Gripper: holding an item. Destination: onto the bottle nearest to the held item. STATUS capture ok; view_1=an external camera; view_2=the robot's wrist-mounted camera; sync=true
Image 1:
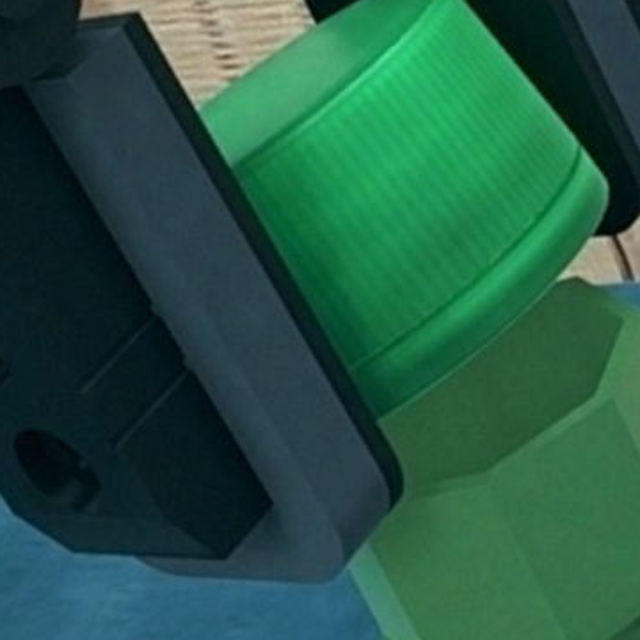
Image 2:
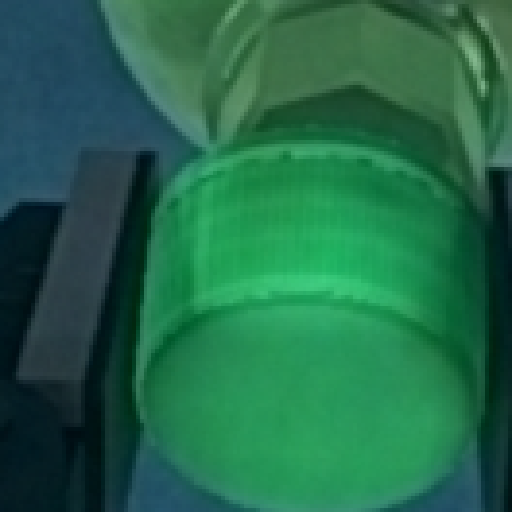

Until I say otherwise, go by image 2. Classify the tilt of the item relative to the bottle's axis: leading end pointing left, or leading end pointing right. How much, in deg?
Left, 1.2°

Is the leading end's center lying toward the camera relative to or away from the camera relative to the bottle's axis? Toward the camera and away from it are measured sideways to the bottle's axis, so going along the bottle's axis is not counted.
Away

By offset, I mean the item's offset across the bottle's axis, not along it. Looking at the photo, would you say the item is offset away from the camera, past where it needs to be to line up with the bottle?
Yes

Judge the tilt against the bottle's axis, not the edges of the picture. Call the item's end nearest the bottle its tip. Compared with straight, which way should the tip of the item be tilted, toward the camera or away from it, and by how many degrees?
Away from the camera, 14.1°

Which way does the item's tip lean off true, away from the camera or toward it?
Toward
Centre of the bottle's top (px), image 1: [469, 389]
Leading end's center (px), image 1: [422, 318]
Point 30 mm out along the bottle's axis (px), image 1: [275, 2]
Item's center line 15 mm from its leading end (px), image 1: [289, 140]
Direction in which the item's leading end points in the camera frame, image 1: [0.56, 0.80, 0.22]
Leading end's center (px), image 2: [319, 250]
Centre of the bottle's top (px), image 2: [346, 193]
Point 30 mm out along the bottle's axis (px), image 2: [330, 389]
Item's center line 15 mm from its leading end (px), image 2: [310, 381]
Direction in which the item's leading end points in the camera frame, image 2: [0.04, -0.57, 0.82]
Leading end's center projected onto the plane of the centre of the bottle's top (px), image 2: [321, 226]
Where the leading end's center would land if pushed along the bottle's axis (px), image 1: [448, 368]

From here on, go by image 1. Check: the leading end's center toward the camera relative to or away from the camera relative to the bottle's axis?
Away

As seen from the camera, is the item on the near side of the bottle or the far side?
far
